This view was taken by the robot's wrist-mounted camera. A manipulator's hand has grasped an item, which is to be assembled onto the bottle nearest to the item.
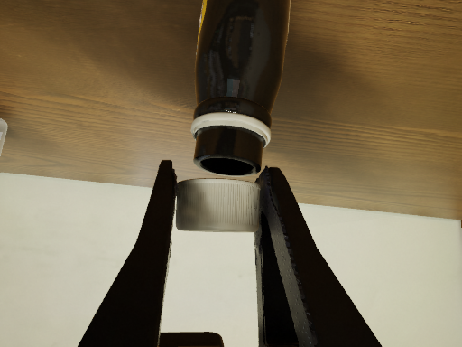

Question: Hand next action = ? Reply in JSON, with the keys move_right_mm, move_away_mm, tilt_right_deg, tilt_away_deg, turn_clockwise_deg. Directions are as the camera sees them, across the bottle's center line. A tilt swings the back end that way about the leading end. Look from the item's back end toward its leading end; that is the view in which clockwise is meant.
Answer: {"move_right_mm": 2.2, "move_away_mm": -1.7, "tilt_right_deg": -5, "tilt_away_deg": -5, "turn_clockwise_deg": 0}
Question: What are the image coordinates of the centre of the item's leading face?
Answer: (218, 185)
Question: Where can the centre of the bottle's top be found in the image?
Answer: (227, 167)
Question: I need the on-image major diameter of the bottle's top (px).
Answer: 69 px
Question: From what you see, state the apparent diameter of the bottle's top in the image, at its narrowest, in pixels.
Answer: 21 px
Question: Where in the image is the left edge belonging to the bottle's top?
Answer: (192, 163)
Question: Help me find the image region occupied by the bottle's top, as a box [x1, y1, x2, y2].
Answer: [193, 155, 261, 177]
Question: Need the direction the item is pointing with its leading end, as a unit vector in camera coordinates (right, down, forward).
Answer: [0.02, -0.98, 0.19]
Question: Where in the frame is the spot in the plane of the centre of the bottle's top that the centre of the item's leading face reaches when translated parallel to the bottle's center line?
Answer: (220, 168)
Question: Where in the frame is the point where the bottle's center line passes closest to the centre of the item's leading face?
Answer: (225, 184)
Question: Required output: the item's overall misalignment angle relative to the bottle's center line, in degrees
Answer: 7.2°
